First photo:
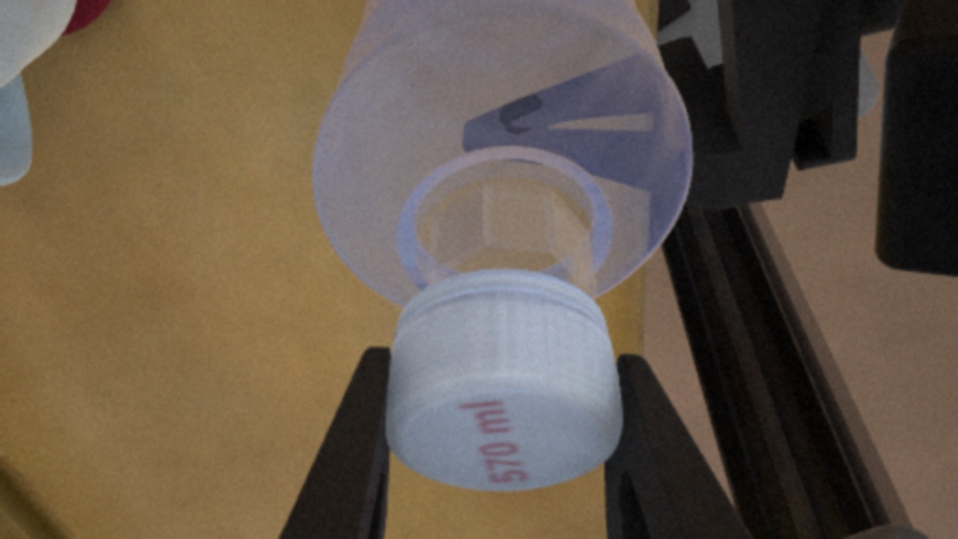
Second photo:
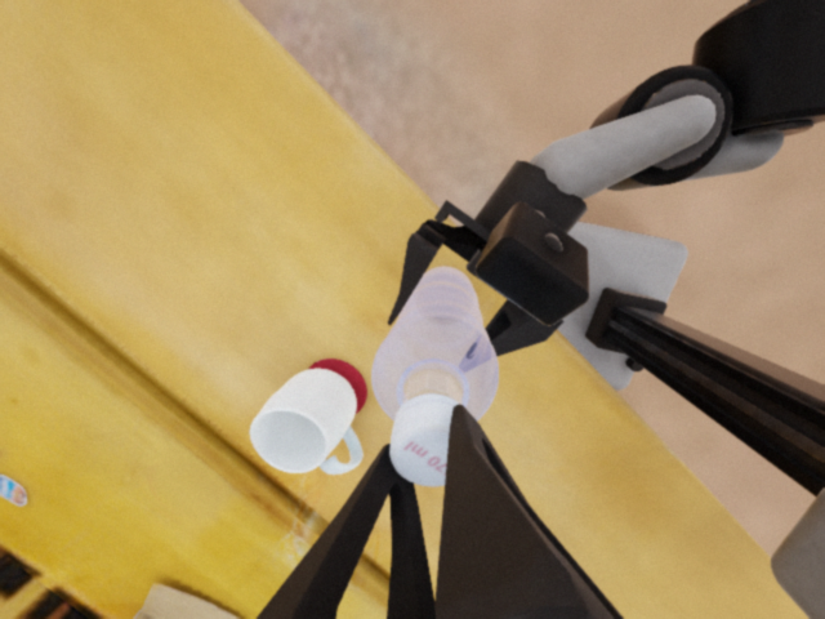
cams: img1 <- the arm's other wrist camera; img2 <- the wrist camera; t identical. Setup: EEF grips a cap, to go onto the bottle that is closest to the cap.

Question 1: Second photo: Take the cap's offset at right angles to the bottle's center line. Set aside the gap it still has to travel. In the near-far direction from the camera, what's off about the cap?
It's too far from the camera.
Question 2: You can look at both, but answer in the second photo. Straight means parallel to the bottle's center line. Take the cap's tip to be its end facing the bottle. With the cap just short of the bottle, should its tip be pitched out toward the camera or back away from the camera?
Back away from the camera
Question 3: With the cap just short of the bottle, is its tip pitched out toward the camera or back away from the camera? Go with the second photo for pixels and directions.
Out toward the camera
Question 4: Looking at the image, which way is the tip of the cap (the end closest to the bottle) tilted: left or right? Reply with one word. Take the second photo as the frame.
left
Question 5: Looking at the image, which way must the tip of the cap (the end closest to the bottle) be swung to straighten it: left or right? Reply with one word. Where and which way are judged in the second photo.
right
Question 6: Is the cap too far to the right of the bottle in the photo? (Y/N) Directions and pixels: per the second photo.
Y
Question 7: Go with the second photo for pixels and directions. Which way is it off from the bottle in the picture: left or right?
Right
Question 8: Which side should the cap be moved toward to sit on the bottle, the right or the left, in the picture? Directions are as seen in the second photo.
left
